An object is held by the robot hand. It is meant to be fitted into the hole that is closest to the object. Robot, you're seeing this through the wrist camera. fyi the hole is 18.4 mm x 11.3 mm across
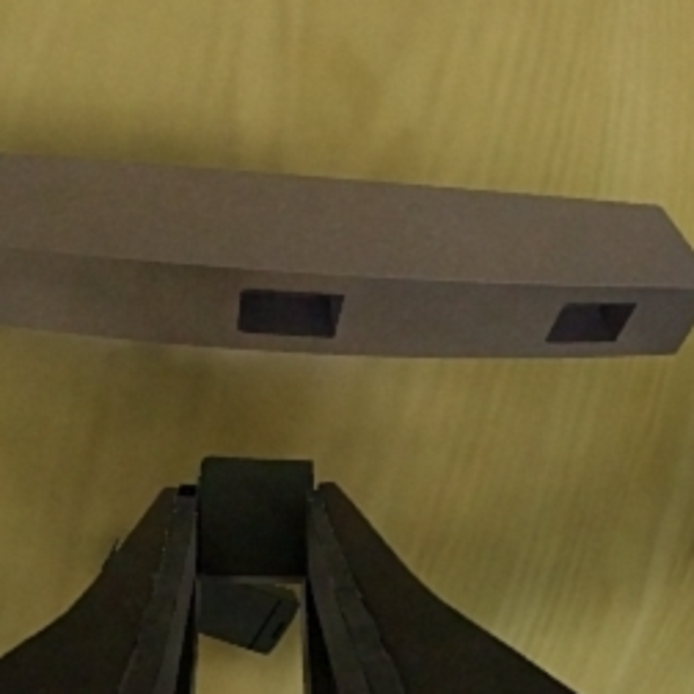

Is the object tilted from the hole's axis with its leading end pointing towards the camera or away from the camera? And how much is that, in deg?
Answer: 14° towards

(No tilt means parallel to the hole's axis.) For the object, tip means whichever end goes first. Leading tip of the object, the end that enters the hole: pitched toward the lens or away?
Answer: Toward the lens

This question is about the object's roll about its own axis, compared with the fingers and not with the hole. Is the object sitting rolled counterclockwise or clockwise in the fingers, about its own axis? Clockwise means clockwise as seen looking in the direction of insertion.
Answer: clockwise

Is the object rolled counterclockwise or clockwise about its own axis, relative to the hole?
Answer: clockwise

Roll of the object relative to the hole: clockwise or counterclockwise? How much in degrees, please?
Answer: 5° clockwise

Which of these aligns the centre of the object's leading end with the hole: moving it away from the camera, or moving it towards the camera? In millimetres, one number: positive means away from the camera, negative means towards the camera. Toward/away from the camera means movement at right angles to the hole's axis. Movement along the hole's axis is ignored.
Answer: -1

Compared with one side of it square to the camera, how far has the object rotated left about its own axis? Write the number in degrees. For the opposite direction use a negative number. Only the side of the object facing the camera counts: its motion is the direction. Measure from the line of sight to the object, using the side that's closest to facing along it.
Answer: -10

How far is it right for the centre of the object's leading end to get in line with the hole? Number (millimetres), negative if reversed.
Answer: +6

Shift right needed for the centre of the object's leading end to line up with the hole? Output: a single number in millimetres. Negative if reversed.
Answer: +6
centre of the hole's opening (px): (289, 314)
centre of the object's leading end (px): (252, 466)
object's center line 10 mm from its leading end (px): (252, 530)
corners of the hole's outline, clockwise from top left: (241, 288), (344, 294), (334, 338), (236, 332)
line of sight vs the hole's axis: 45°
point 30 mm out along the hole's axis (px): (294, 455)
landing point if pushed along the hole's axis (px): (255, 318)
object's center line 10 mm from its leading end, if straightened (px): (251, 524)
